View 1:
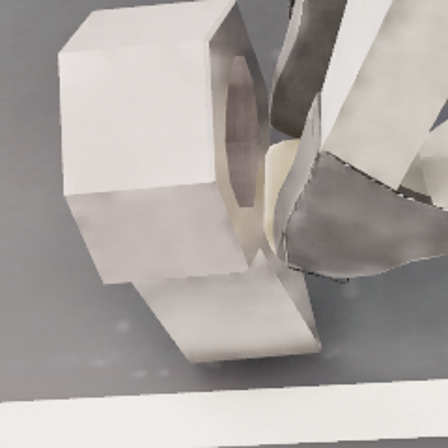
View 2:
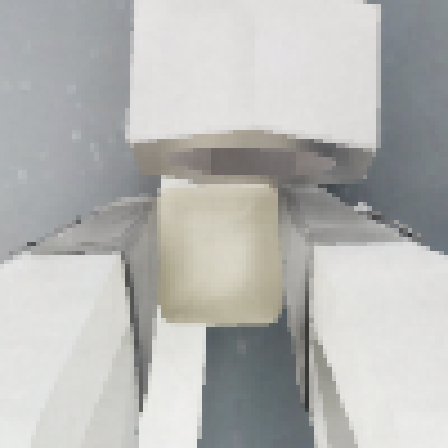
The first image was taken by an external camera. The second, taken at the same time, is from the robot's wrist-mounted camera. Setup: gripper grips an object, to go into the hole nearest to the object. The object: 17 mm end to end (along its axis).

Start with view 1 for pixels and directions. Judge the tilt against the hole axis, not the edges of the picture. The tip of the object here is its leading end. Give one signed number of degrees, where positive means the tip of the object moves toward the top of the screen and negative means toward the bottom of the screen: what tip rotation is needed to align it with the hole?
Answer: 2.6

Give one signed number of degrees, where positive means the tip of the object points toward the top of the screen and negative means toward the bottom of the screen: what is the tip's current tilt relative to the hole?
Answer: -2.6

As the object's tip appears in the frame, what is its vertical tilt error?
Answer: Tip tilted down

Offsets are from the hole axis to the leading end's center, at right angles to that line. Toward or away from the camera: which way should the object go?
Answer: Toward the camera

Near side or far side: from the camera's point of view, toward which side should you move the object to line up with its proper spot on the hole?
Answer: Near side

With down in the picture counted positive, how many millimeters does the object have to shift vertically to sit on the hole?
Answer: -8.3 mm

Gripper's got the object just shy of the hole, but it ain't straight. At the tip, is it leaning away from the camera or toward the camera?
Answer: Toward
